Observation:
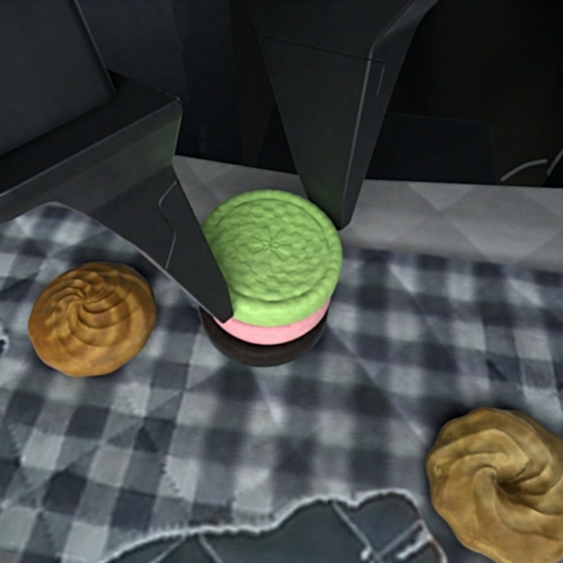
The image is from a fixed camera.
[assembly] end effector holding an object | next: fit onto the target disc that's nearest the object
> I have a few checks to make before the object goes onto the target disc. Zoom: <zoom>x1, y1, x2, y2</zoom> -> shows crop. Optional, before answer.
<zoom>130, 150, 380, 400</zoom>
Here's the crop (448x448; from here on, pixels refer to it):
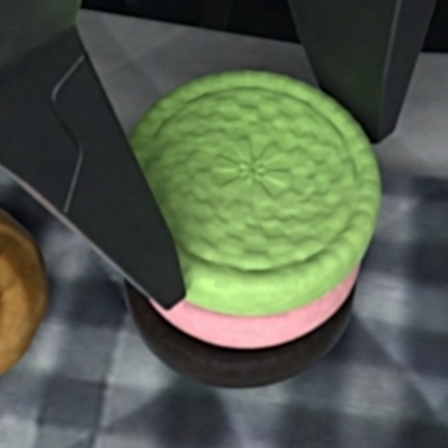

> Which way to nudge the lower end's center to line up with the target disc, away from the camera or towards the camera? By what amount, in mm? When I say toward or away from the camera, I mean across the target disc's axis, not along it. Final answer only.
1 mm towards

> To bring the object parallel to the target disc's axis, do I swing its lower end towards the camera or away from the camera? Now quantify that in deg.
4.4 deg towards

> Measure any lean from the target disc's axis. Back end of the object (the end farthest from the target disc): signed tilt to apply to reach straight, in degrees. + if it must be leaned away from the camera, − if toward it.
4.4°

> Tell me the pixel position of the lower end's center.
(247, 203)

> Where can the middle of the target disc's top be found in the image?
(247, 217)

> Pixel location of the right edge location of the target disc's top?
(361, 212)

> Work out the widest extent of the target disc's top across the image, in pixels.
230

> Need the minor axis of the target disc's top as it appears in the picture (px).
190

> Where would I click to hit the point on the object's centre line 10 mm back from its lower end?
(251, 170)

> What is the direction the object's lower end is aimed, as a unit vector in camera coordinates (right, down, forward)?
[-0.09, 0.47, 0.88]

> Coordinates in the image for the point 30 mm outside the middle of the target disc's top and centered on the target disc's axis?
(241, 98)

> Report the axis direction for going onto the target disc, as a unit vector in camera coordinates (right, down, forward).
[0.00, 0.53, 0.85]

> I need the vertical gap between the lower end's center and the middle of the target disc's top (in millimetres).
3

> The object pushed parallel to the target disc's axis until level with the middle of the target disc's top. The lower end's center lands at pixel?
(248, 214)

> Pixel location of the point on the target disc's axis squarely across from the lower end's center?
(246, 206)

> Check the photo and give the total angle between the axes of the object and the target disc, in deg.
6.5
